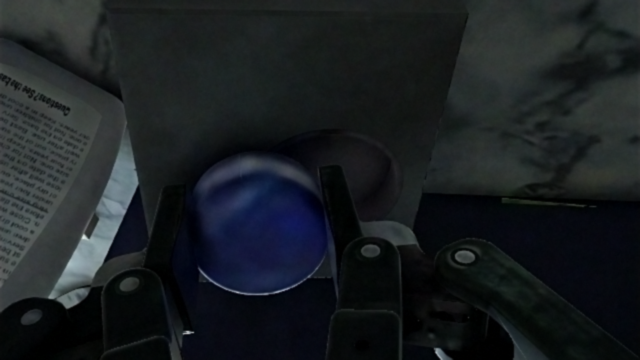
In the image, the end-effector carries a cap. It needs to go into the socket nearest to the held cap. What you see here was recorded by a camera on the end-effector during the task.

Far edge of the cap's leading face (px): (264, 261)
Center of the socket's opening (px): (324, 191)
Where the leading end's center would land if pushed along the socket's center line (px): (256, 193)
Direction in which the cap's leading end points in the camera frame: [-0.10, -0.53, 0.84]
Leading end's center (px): (257, 209)
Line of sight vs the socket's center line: 45 degrees
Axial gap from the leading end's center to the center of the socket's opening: 6.7 mm

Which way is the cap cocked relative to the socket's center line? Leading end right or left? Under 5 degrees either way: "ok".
ok
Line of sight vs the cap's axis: 35 degrees

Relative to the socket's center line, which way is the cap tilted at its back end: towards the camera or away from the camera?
Towards
